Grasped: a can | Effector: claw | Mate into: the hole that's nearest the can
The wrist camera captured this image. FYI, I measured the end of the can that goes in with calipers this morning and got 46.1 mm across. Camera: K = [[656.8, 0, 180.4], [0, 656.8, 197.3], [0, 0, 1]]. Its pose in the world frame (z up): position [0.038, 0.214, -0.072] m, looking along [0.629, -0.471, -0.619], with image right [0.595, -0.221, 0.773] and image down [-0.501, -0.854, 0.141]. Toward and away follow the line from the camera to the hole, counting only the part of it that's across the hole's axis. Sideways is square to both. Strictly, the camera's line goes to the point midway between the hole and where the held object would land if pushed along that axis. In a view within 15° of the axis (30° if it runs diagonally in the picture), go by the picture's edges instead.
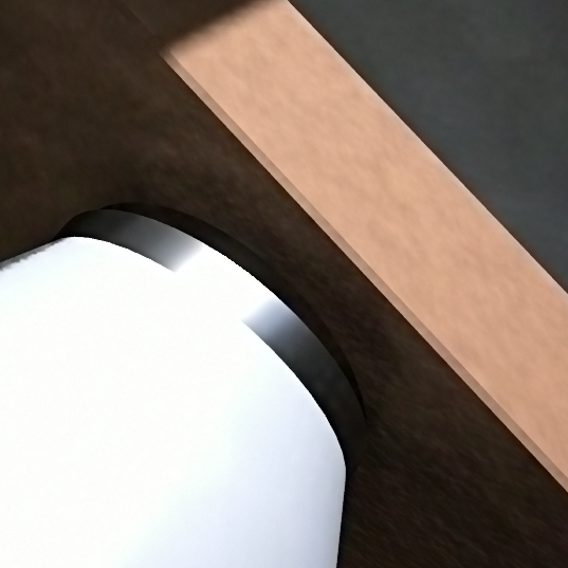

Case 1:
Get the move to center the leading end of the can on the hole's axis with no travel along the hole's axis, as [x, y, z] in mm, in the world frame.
[0.0, -8.8, -6.7]

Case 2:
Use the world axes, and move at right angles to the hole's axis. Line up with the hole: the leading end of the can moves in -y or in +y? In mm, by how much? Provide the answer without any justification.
-y, 8.8 mm

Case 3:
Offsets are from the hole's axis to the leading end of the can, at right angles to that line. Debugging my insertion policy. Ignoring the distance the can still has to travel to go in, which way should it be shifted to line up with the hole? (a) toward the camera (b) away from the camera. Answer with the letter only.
b

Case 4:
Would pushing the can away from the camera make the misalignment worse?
No

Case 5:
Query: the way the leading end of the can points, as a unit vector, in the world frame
[0.99, 0.14, 0.03]

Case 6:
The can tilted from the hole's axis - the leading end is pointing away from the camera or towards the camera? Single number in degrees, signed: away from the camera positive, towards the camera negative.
-7

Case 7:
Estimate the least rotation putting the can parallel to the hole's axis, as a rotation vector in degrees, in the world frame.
[0, 2, -8]

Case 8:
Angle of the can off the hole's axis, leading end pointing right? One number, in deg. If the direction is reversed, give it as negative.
-4

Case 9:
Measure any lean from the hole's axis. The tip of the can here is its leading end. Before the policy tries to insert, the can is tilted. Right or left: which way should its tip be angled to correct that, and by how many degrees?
Right, 4 degrees

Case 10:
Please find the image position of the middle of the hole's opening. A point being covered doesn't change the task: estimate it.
(198, 354)

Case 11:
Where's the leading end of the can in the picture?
(195, 352)

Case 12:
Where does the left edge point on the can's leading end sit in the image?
(59, 238)

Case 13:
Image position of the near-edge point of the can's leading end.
(259, 281)

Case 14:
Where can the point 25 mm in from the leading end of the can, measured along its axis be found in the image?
(45, 544)

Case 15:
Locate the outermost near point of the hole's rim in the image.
(275, 269)

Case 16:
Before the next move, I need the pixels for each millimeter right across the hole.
7.5

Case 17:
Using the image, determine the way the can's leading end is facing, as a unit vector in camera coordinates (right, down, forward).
[0.58, -0.61, 0.54]

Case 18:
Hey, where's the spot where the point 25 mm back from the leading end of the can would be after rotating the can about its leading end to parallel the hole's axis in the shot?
(37, 528)

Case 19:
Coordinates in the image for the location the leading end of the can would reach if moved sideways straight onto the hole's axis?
(168, 388)

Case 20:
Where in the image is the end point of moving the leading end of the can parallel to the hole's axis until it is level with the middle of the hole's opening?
(227, 316)
